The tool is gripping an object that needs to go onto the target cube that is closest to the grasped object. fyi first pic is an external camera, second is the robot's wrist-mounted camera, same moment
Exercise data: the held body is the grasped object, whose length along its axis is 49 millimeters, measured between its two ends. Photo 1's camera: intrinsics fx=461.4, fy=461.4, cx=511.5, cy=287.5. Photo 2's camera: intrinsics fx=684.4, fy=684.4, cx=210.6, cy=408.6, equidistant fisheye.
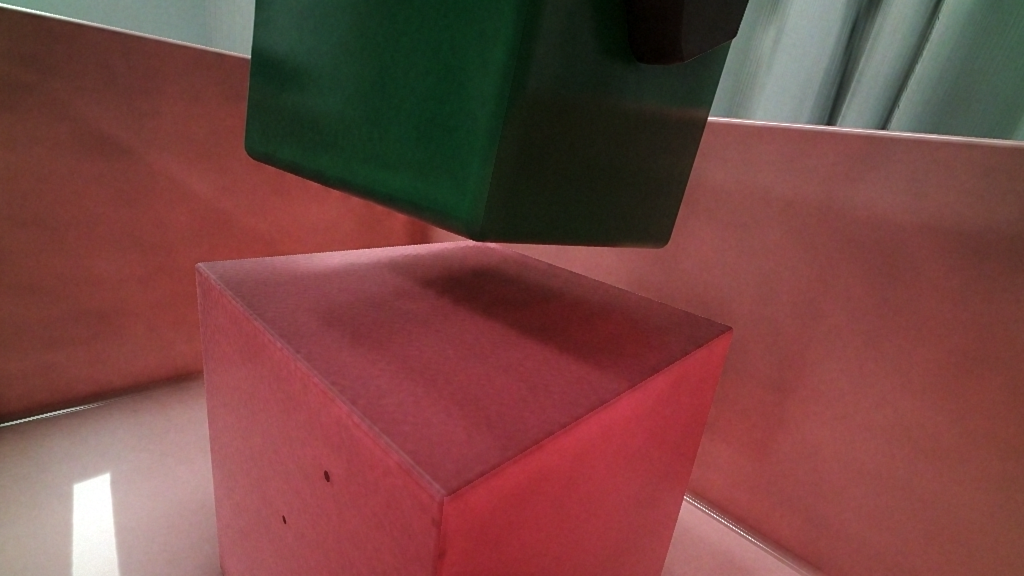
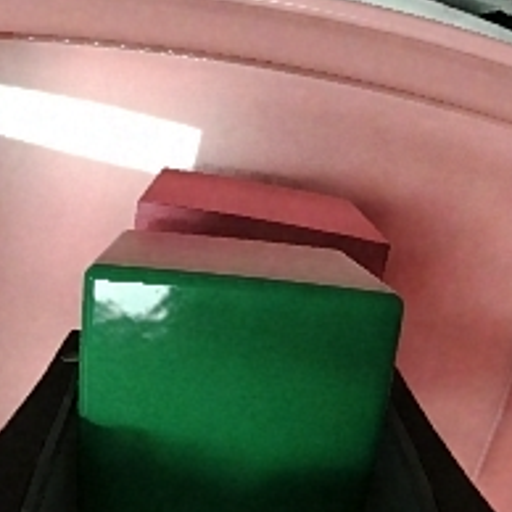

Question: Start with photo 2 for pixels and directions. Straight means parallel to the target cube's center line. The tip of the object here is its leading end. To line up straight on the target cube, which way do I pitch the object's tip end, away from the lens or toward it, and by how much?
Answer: Toward the lens, 5.5°
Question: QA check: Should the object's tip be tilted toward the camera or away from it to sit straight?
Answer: The tip should be tilted 5.5° toward the camera.
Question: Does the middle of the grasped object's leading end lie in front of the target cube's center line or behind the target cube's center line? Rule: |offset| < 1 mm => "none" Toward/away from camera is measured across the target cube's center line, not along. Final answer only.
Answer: In front
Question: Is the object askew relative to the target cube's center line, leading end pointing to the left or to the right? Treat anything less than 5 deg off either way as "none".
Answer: none
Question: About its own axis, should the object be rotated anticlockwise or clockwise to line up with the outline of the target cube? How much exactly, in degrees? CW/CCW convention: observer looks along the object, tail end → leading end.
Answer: 3.7 deg clockwise
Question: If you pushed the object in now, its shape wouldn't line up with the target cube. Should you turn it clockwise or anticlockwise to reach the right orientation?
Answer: Turn it clockwise.
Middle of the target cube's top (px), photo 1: (473, 294)
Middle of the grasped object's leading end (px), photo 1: (469, 208)
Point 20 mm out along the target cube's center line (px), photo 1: (490, 160)
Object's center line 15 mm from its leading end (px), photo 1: (489, 109)
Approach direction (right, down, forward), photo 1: [-0.14, 0.94, 0.30]
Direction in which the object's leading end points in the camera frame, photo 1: [-0.22, 0.95, 0.23]
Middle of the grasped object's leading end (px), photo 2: (222, 345)
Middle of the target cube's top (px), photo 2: (243, 338)
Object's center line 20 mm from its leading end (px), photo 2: (225, 373)
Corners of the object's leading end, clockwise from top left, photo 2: (120, 228), (344, 250), (313, 451), (109, 435)
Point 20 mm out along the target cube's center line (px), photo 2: (246, 372)
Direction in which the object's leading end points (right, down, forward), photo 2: [-0.02, -0.36, 0.93]
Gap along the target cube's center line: 12.1 mm
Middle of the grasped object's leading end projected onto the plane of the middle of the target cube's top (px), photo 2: (222, 326)
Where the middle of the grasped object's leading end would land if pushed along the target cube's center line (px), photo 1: (461, 282)
